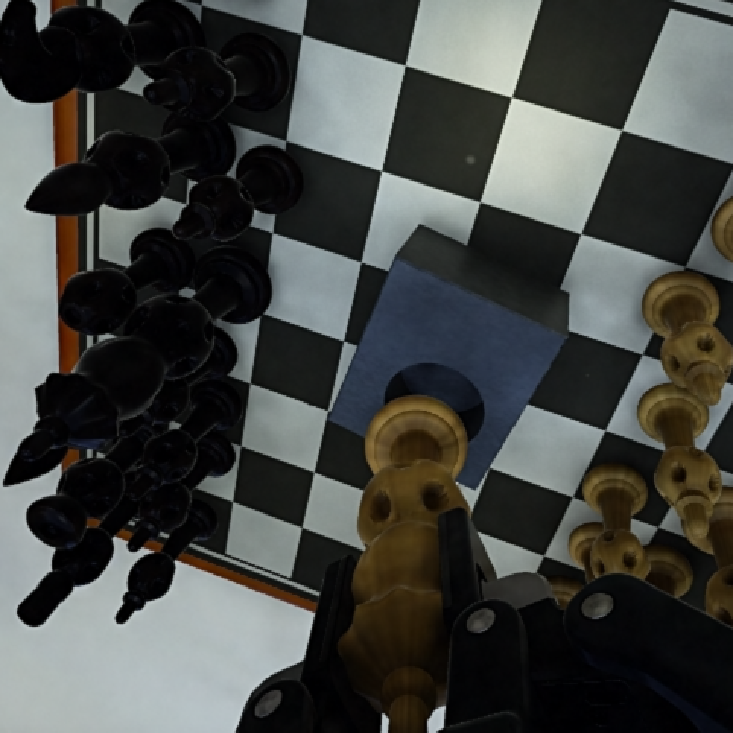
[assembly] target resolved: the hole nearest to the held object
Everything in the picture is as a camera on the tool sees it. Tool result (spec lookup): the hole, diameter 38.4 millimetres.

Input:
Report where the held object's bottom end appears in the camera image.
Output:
(416, 441)
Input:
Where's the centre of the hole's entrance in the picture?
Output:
(433, 408)
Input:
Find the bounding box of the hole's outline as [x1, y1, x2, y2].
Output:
[384, 363, 484, 450]
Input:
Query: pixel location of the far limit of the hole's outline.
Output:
(419, 446)
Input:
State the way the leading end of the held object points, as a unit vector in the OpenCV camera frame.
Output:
[0.00, -0.19, 0.98]
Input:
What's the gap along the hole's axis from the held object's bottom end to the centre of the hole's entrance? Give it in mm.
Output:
20 mm
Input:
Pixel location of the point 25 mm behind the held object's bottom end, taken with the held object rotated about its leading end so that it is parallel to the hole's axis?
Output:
(398, 489)
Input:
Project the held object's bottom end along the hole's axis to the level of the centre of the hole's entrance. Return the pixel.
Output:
(428, 409)
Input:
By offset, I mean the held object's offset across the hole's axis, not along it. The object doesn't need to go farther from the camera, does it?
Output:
No, it doesn't.
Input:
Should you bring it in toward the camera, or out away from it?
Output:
In toward the camera
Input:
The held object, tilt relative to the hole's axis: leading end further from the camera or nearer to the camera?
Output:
Further
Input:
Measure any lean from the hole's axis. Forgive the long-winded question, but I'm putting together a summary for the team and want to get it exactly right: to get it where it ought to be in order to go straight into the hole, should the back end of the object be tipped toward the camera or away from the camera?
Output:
Away
